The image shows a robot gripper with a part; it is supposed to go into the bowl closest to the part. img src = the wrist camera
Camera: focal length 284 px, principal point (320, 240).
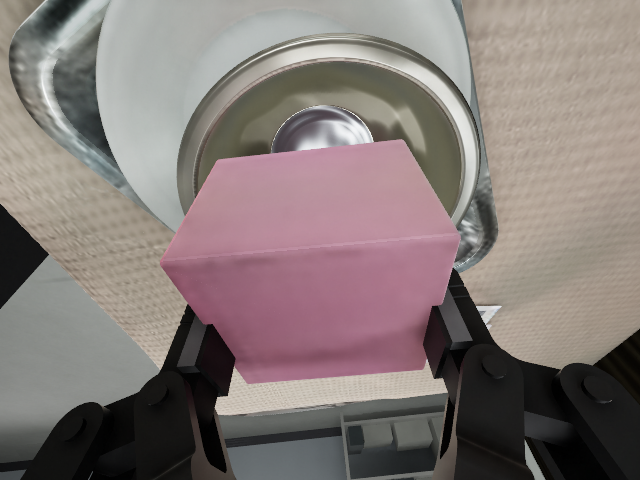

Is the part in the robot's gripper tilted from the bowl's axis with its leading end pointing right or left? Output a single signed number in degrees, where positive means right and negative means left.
3

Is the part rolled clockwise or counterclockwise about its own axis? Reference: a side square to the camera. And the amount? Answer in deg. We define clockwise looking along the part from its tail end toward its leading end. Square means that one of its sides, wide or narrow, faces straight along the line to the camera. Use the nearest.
6 degrees counterclockwise

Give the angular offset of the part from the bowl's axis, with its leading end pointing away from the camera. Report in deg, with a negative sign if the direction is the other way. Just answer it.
1

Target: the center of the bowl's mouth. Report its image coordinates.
(331, 211)

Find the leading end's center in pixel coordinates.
(320, 221)

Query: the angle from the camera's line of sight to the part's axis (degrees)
38

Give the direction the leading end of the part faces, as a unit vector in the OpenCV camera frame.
[-0.02, -0.66, 0.75]

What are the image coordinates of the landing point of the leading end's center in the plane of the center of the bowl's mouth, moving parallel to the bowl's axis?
(319, 213)

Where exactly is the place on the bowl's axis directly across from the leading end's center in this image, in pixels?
(333, 218)
